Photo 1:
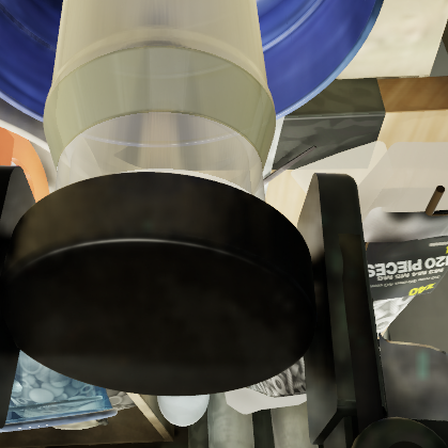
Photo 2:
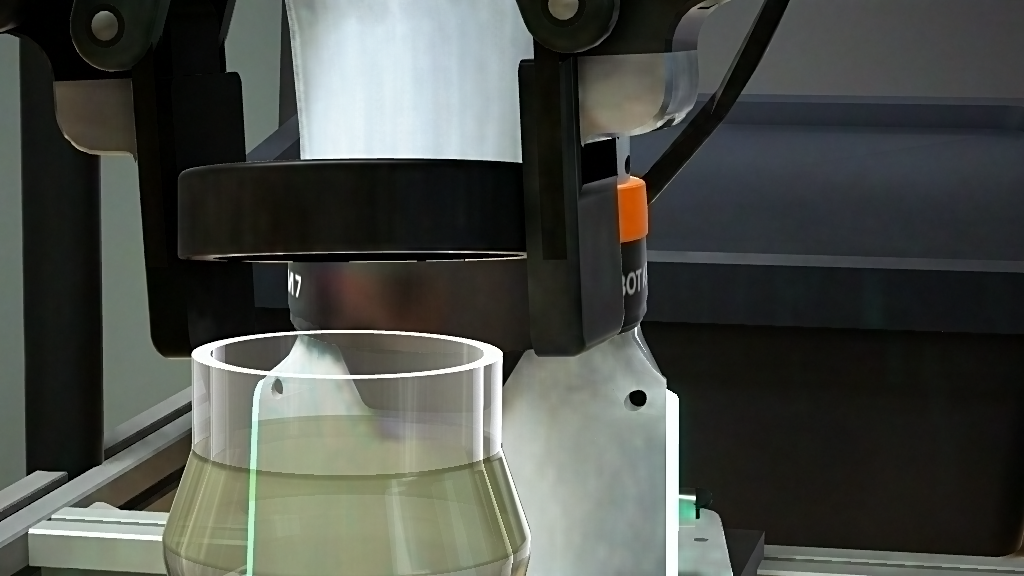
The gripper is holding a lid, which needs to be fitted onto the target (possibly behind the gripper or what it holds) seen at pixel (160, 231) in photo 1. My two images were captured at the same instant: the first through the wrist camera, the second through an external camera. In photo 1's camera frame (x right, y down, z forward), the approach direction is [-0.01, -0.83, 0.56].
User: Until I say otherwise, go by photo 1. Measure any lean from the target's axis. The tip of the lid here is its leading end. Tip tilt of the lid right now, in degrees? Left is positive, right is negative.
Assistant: -4°
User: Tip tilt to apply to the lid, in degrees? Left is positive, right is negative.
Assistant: +4°
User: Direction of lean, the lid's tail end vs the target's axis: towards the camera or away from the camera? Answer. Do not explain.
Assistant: Towards
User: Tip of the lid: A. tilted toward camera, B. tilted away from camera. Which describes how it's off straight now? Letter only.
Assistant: B
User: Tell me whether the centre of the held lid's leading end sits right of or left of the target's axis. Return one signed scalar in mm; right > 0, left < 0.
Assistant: -0.1
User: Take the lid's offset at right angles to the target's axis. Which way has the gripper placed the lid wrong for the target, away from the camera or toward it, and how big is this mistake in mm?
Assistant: Toward the camera, 6.8 mm.
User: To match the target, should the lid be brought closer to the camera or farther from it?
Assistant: Farther
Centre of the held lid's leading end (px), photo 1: [159, 271]
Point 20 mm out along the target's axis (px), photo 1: [160, 333]
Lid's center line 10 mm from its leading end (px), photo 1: [155, 325]
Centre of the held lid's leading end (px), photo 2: [369, 257]
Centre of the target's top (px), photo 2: [347, 352]
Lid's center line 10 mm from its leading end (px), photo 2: [368, 181]
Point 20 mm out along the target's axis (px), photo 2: [348, 199]
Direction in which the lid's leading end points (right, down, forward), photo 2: [0.01, 1.00, -0.01]
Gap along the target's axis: 11.8 mm
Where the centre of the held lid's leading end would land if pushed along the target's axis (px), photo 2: [368, 345]
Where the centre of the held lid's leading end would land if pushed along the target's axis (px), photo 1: [159, 212]
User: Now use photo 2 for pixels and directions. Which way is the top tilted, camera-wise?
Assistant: Away from the camera.
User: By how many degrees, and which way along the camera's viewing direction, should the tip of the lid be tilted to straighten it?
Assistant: 8° away from the camera
